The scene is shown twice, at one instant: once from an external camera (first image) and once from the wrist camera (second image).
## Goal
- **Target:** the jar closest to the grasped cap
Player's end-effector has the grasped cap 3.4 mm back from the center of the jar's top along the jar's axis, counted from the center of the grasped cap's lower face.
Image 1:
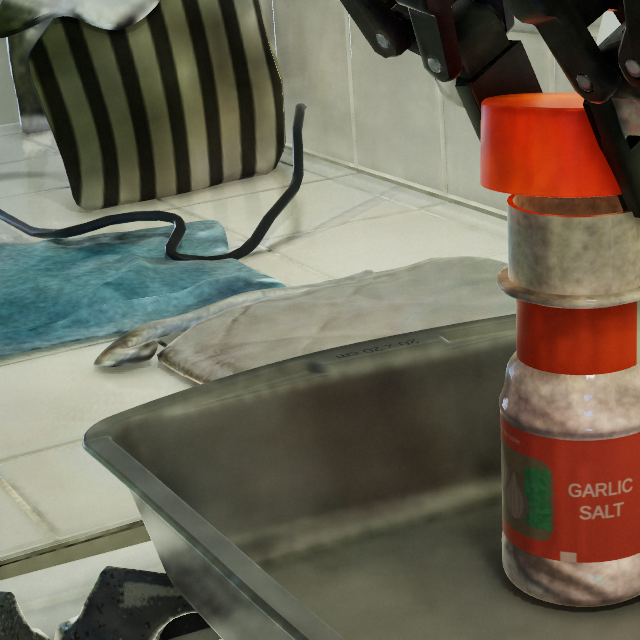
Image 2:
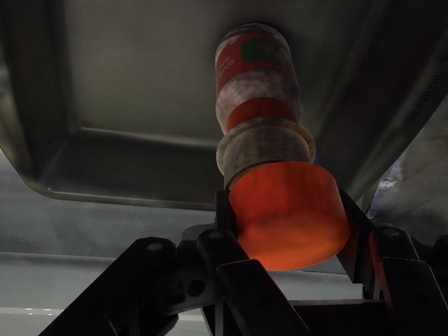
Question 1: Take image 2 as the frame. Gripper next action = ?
Swing the grasped cap's back end 6° toward the camera, pivoting on its leading end. Move the grasped cap 4.3 mm left and 1.7 mm away from the camera. Then slide it straight on.

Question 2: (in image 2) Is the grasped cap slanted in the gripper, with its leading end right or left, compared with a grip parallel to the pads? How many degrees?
2° left
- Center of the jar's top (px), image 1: (579, 197)
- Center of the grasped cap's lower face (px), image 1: (562, 184)
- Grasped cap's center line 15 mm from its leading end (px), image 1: (563, 128)
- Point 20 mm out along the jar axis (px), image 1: (578, 123)
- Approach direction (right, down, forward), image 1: [0.07, 0.95, 0.31]
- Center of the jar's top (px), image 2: (270, 193)
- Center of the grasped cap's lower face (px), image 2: (281, 195)
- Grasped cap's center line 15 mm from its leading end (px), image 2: (287, 227)
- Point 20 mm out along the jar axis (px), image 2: (277, 233)
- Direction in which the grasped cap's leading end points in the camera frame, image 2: [-0.06, -0.77, 0.64]
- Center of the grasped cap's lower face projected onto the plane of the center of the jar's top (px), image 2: (280, 189)
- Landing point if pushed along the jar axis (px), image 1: (562, 197)
